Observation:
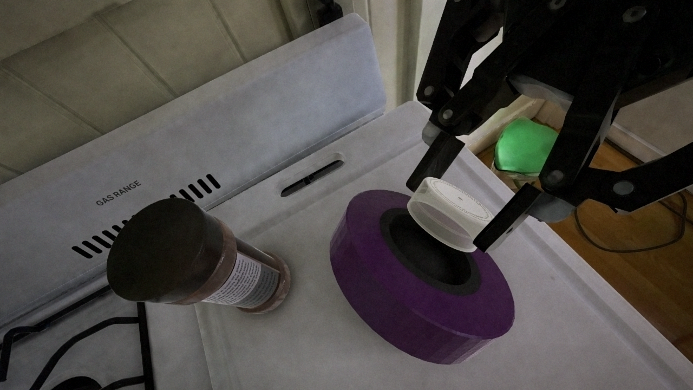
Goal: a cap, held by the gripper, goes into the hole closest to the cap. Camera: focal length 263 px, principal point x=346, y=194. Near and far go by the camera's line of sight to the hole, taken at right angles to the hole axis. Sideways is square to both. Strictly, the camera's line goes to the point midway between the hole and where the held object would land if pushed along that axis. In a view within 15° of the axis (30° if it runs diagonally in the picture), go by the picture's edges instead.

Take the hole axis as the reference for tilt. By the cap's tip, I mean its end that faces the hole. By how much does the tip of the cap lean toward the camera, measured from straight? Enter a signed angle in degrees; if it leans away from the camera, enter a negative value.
4°

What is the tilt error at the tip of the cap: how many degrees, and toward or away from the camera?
4° toward the camera

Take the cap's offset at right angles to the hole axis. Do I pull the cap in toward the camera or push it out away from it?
Pull it in toward the camera, 18 mm.

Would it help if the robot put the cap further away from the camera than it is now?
No

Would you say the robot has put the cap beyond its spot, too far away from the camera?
Yes
